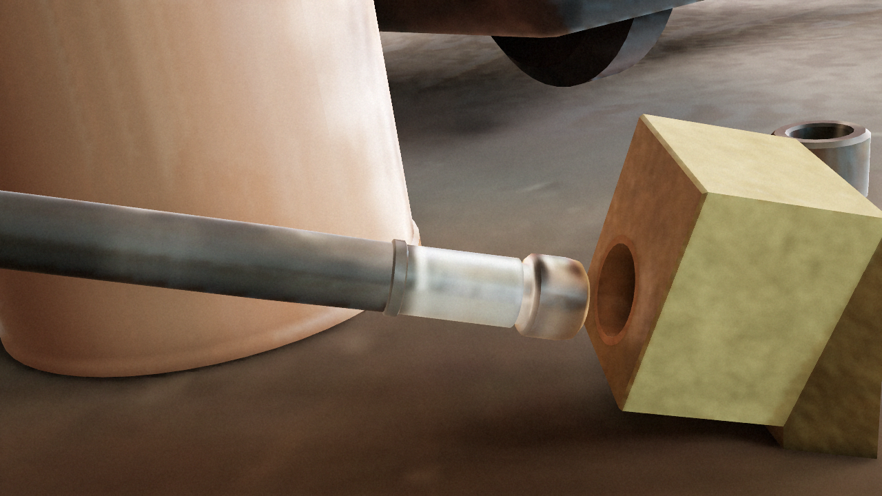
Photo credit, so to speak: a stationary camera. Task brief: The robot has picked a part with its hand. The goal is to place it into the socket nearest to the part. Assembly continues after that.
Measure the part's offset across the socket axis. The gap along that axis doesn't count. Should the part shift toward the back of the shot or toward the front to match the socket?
Toward the back
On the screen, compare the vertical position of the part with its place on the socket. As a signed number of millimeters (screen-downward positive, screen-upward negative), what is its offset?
+2.5 mm
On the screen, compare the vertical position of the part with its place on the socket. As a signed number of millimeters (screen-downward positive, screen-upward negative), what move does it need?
-2.5 mm
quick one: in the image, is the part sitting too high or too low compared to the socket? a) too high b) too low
b
